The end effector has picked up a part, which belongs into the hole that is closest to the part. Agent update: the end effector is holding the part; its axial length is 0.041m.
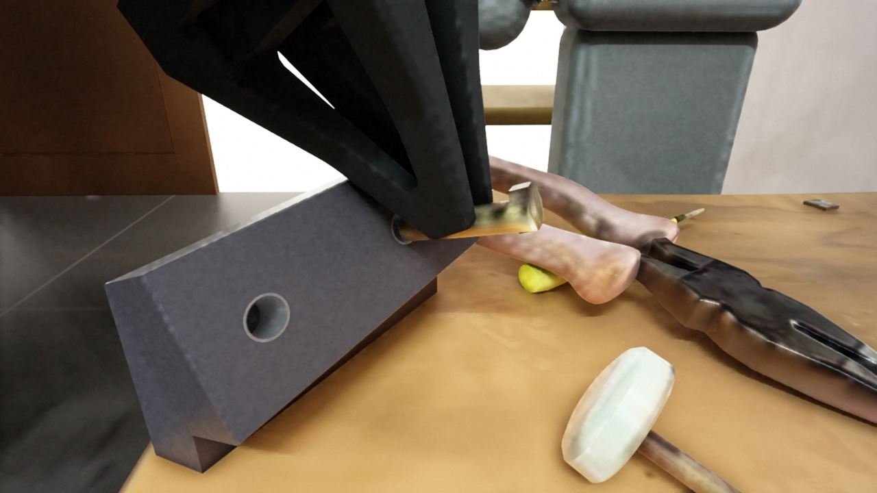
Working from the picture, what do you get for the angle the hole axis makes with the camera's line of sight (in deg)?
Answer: 48°
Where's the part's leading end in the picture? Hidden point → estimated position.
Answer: [405, 227]
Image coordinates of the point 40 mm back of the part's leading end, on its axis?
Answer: [535, 213]
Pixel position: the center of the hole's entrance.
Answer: [404, 226]
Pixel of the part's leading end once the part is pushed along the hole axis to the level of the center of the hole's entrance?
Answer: [403, 228]
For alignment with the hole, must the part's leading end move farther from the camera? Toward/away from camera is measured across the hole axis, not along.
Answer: Yes
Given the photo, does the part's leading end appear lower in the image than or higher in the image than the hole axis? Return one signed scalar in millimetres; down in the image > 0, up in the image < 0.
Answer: 0.2
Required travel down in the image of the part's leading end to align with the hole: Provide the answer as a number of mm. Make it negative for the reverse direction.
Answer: -0.2
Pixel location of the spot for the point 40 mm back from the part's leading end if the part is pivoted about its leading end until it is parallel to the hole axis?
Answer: [531, 200]
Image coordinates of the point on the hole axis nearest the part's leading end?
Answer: [407, 226]
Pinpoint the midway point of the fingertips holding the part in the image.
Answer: [463, 223]
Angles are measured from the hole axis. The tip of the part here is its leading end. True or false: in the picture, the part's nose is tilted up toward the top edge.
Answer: True
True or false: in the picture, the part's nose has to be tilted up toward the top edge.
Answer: False
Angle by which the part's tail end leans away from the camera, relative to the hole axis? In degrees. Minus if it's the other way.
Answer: 1
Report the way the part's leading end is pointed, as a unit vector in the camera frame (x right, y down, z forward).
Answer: [-0.80, 0.06, 0.60]
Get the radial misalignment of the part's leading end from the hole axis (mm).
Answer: 0.7 mm
